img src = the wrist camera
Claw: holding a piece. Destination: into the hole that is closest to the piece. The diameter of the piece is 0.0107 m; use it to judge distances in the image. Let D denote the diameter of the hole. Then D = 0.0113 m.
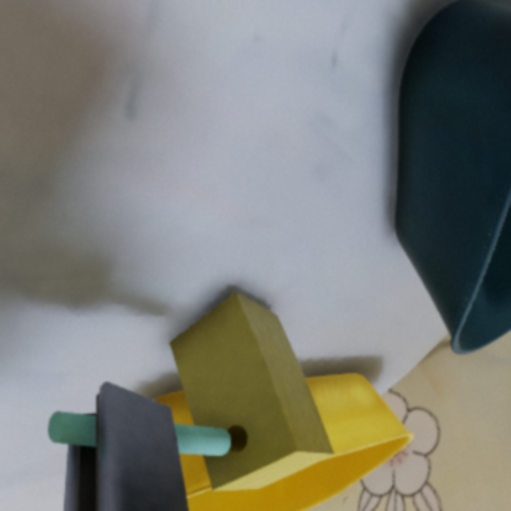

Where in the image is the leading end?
[220, 442]

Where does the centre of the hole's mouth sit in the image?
[235, 438]

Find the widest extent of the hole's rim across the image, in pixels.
28

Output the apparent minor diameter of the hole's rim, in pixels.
23

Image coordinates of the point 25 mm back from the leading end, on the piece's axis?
[175, 438]

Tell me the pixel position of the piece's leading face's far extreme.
[210, 440]

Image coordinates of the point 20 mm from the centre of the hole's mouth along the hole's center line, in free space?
[205, 435]

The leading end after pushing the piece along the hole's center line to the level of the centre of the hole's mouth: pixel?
[231, 443]

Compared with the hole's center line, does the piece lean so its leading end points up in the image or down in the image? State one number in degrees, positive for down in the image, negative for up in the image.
-1

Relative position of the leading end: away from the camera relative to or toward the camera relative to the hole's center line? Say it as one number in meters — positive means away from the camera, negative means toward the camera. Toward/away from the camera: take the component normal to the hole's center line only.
0.0020

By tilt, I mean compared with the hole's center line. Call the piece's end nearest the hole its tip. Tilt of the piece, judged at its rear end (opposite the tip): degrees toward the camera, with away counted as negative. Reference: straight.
-4°

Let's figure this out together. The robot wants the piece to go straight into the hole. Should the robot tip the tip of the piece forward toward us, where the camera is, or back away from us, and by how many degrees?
Back away from us, 4 degrees.
